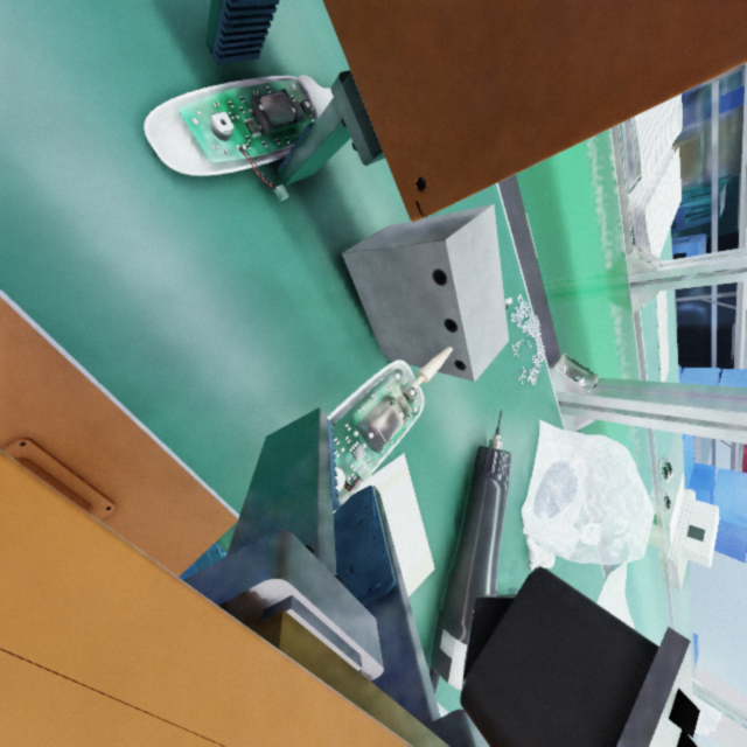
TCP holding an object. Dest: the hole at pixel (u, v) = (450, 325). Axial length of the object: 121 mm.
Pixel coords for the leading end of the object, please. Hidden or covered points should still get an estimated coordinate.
(450, 348)

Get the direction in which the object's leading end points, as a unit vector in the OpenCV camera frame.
[0.66, -0.61, 0.44]

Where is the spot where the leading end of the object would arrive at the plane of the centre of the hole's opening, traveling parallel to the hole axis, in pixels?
(457, 341)

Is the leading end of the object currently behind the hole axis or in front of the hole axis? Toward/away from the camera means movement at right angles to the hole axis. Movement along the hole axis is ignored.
behind

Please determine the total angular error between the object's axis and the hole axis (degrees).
1 deg
